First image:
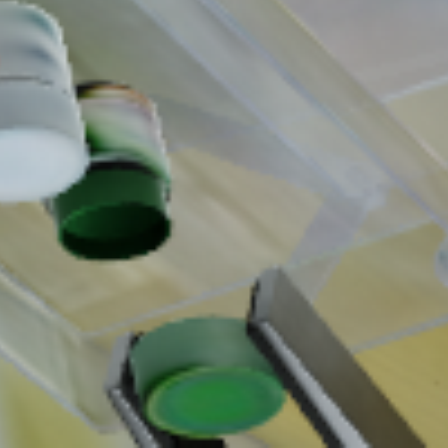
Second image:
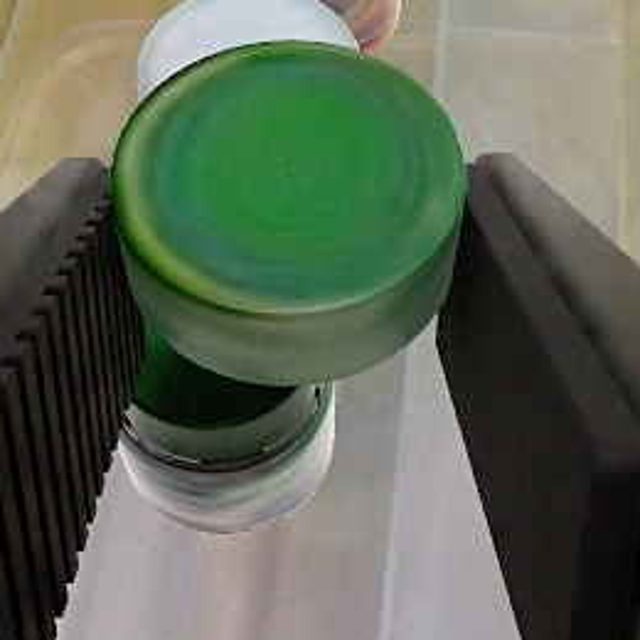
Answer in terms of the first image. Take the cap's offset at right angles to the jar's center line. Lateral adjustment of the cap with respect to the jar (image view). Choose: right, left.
Left
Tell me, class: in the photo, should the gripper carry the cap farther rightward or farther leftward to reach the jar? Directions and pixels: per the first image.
It should carry it farther leftward.
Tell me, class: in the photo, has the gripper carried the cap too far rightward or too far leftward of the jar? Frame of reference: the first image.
It has carried it too far rightward.
